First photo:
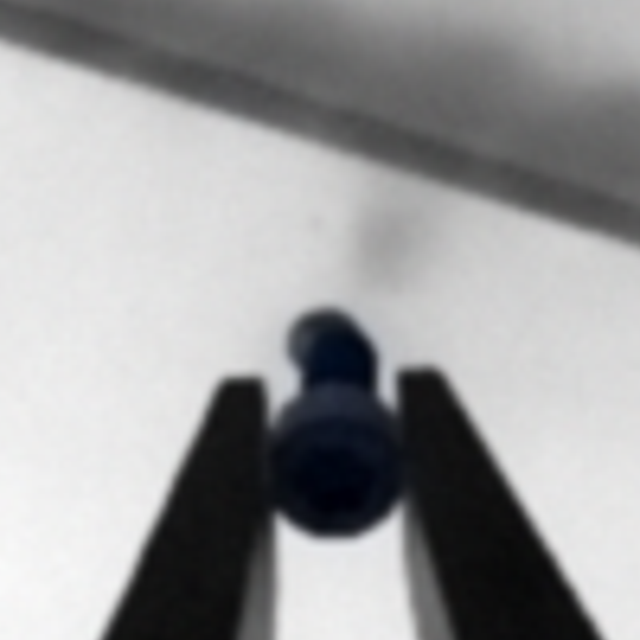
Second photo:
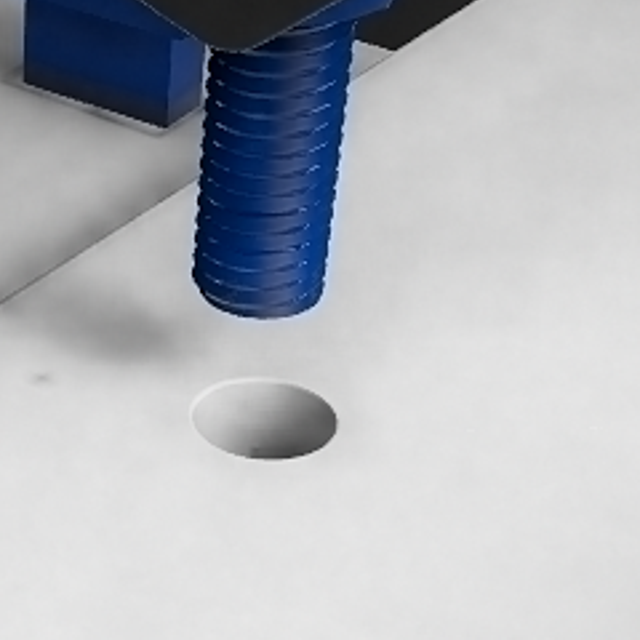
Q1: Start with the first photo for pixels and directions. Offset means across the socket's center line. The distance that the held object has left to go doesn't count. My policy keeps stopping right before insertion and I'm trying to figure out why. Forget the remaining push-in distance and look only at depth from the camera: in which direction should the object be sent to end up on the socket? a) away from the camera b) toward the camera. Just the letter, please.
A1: a

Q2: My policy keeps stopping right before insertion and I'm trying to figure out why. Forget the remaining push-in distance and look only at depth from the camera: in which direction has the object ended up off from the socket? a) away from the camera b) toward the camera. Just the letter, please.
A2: b

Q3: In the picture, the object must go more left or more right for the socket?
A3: More left

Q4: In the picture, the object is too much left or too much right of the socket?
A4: Too much right

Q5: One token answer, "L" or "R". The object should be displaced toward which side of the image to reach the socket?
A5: L
